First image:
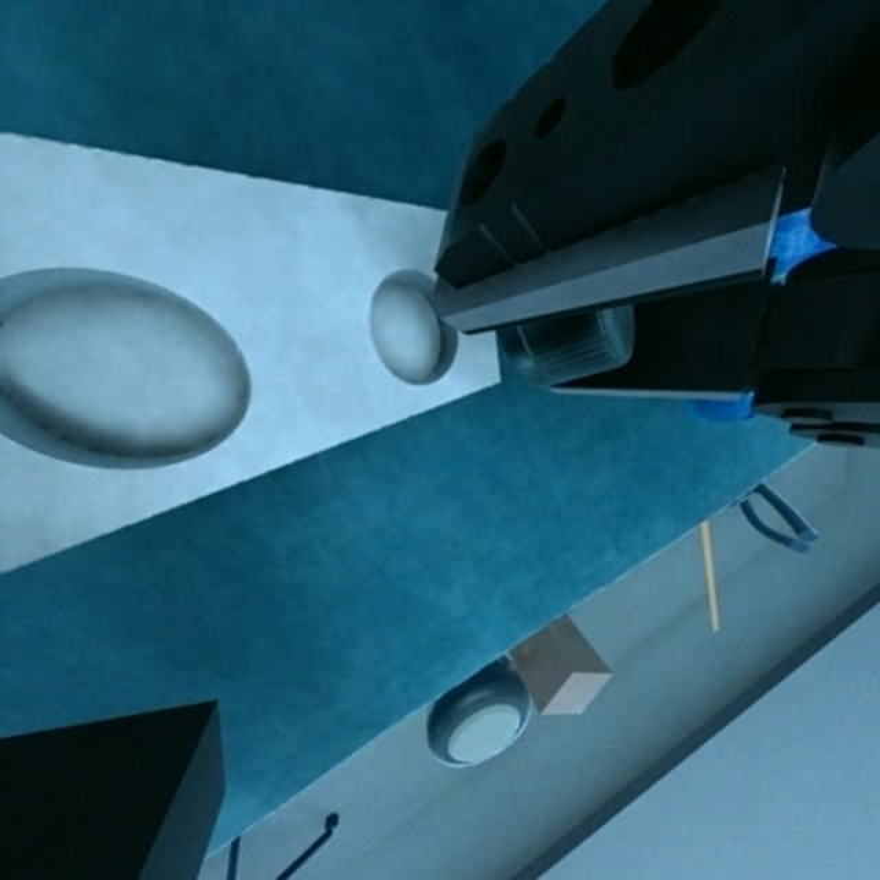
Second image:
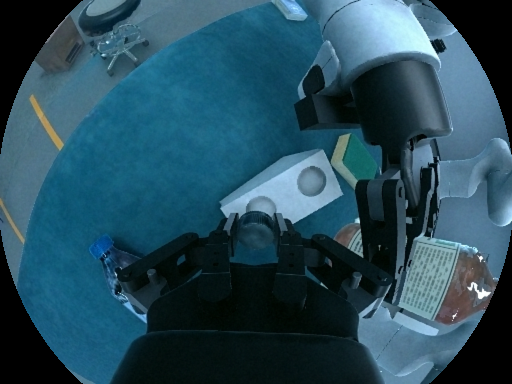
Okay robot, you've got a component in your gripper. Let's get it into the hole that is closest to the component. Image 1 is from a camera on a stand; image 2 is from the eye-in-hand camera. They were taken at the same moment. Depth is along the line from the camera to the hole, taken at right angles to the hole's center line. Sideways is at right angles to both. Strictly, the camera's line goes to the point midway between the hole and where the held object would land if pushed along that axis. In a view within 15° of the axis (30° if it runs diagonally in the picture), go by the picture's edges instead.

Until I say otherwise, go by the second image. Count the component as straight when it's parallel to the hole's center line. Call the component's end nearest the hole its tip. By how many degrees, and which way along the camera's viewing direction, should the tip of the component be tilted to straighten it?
14° away from the camera
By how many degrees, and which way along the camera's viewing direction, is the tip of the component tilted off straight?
14° toward the camera
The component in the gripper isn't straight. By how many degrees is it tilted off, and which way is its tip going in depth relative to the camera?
14°, tip toward the camera
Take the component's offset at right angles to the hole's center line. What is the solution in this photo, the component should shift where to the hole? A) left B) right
B
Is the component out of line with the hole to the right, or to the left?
left
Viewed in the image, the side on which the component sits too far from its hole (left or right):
Left
